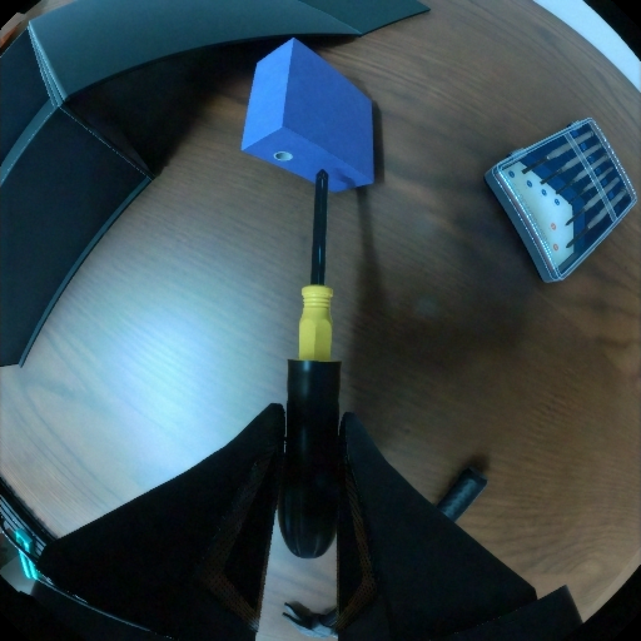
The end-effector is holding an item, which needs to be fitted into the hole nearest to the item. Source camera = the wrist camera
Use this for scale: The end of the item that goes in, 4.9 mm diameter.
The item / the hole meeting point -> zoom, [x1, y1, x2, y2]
[230, 110, 400, 280]
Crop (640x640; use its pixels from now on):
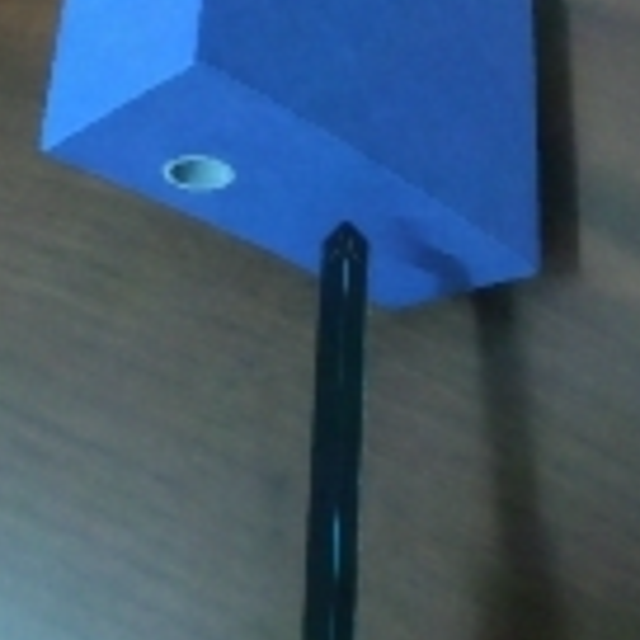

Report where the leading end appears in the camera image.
(346, 223)

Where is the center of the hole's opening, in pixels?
(198, 173)

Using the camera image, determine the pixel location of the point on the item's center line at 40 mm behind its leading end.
(331, 592)

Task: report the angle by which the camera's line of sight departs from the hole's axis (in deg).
61°

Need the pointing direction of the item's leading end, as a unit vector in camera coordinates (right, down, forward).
[0.04, -0.99, 0.10]

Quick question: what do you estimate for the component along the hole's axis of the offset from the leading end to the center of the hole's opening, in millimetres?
4.9 mm

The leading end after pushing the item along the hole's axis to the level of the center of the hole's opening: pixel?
(348, 183)

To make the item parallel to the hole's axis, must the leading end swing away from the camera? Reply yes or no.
No

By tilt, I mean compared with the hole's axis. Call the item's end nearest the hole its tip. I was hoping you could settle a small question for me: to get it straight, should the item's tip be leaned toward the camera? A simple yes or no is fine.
Yes

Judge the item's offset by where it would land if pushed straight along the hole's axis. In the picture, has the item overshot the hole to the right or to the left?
It has overshot to the right.

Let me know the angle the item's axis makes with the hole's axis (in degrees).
8°
